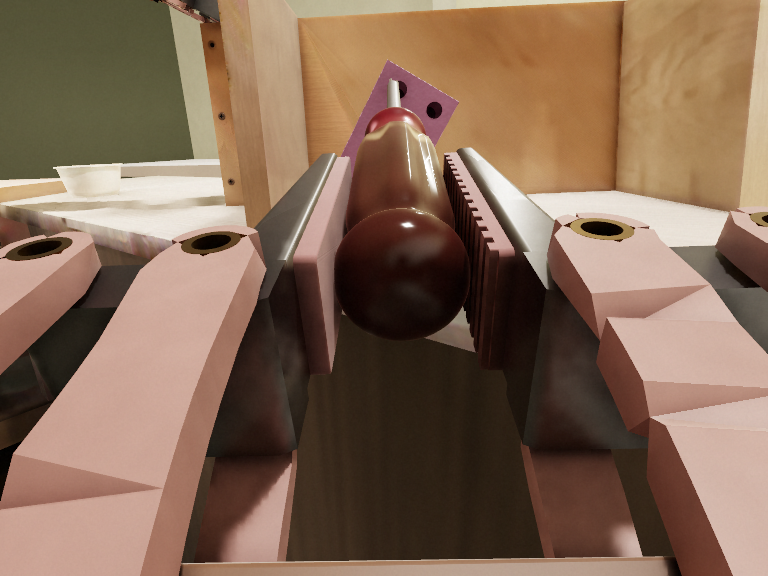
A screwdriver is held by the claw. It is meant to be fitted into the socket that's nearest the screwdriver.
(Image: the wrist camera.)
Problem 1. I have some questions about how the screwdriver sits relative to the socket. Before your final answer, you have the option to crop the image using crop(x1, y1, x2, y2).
crop(340, 20, 440, 120)
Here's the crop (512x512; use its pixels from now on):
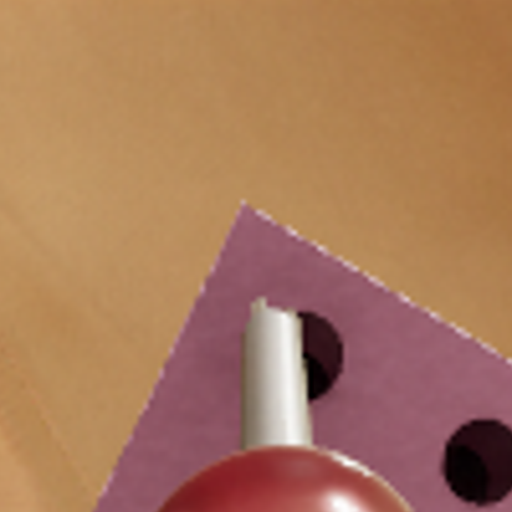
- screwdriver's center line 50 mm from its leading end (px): (275, 429)
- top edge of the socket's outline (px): (302, 311)
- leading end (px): (270, 324)
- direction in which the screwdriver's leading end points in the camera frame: [0.01, -0.56, 0.83]
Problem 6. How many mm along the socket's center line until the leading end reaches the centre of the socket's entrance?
Can't tell exactly when looking along the axis: probably 9 to 37 mm. A side view would help.
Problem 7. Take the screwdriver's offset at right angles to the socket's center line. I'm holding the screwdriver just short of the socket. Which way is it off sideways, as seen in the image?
Left.
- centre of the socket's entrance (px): (302, 356)
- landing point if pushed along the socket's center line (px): (269, 341)
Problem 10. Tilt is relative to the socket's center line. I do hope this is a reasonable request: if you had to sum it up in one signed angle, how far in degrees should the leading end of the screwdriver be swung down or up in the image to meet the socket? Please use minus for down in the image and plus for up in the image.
-15.8°
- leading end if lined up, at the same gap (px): (305, 340)
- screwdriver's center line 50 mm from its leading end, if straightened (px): (276, 245)
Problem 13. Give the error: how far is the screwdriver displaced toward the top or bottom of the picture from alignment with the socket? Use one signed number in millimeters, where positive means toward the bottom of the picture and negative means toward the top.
-1.5 mm
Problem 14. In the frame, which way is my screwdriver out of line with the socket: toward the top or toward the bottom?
top
